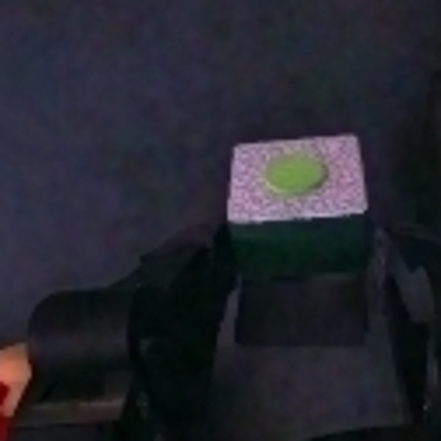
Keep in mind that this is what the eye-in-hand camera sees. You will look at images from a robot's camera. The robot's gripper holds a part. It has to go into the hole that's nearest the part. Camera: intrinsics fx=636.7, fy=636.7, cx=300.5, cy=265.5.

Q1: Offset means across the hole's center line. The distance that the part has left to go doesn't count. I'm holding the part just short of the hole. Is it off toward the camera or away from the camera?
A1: It's off away from the camera.
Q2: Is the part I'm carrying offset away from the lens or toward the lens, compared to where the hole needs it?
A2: It's offset away from the lens.
